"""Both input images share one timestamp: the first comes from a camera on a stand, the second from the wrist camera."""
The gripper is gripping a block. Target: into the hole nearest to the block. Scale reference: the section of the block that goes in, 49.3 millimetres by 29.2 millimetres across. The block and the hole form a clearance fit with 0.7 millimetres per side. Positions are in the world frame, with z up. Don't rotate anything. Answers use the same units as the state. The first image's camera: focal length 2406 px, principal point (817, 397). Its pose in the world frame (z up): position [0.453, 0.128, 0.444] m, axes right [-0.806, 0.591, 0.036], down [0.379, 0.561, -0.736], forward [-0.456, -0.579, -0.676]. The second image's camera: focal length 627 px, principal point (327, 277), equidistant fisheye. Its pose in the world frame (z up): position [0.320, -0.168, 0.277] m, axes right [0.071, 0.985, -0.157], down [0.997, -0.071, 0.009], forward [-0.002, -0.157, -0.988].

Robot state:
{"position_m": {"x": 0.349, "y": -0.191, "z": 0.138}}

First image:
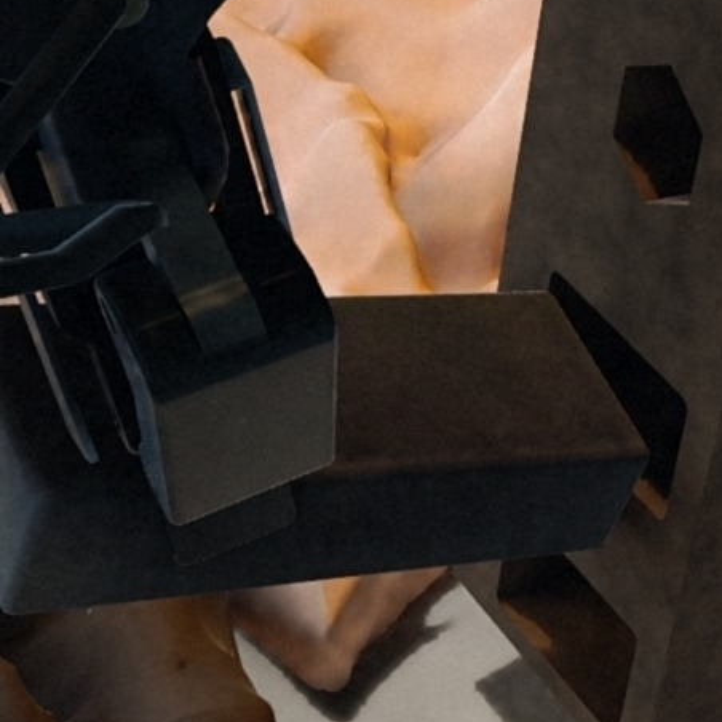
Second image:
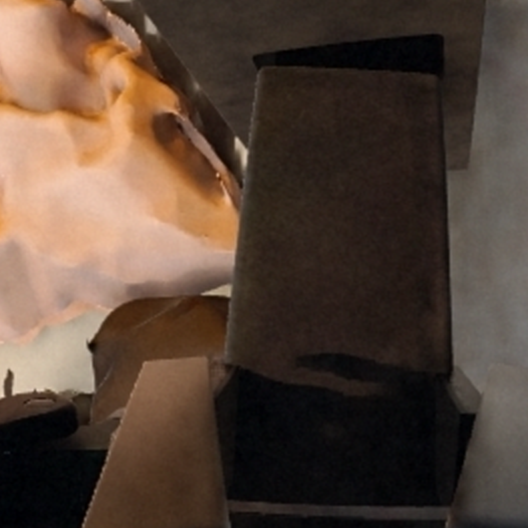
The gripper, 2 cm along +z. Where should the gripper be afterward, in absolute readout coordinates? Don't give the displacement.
{"x": 0.349, "y": -0.191, "z": 0.158}

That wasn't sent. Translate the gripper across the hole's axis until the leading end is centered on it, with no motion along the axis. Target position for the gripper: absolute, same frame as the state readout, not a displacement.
{"x": 0.347, "y": -0.189, "z": 0.145}
